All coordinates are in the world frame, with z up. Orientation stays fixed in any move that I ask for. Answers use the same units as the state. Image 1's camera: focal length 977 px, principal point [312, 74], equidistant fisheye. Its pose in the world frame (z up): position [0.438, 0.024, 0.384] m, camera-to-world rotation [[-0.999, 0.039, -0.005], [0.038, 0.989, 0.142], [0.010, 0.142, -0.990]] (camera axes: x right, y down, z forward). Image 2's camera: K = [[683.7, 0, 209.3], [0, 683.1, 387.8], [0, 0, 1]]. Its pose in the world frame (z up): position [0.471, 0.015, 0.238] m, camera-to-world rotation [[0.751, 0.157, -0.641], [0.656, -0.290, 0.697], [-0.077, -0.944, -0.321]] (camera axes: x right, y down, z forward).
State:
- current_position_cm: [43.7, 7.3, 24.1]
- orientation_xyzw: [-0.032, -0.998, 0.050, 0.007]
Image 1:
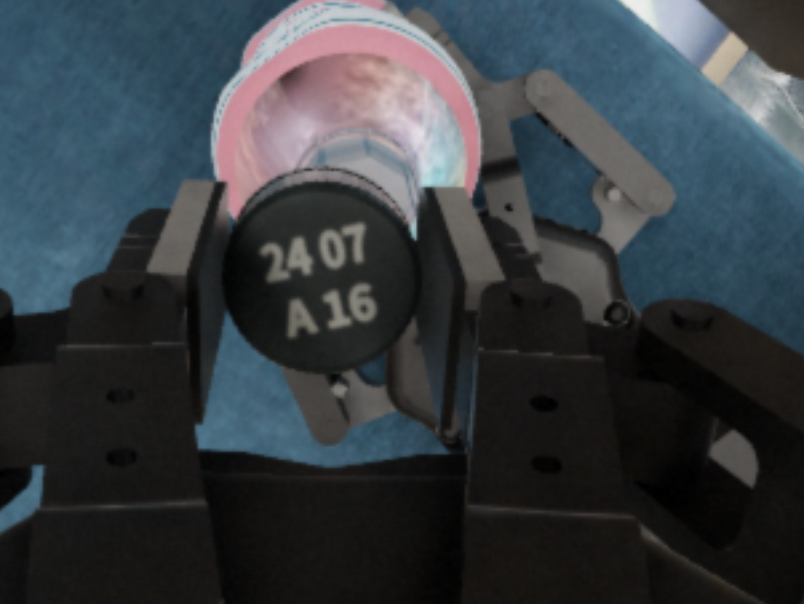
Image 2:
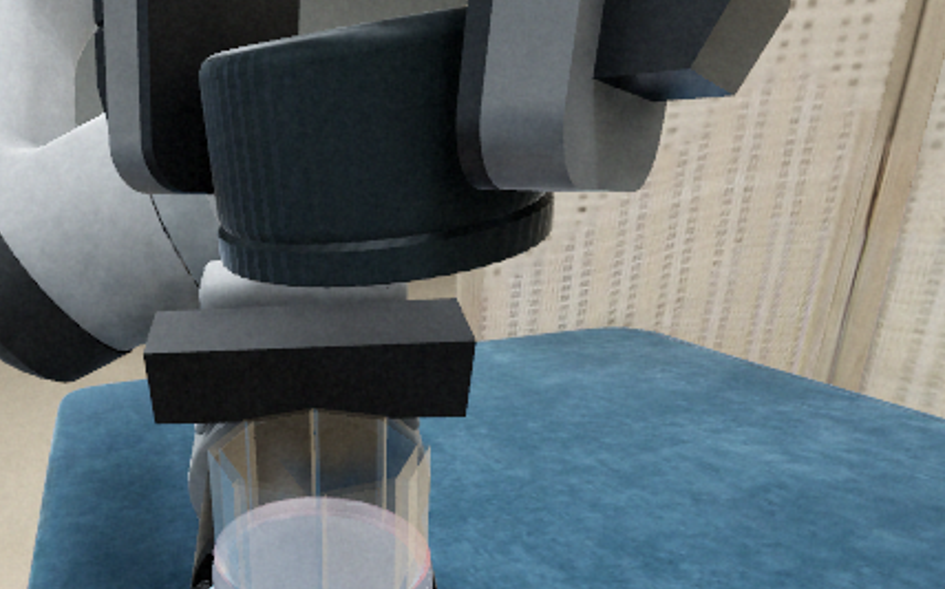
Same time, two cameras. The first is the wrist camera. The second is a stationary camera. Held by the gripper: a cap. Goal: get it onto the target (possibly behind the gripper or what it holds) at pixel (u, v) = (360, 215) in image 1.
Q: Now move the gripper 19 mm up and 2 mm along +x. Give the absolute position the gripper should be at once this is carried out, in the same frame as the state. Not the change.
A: [43.9, 7.3, 26.0]
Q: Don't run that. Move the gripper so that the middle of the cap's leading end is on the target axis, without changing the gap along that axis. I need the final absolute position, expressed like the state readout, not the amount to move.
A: [42.9, 7.3, 24.1]
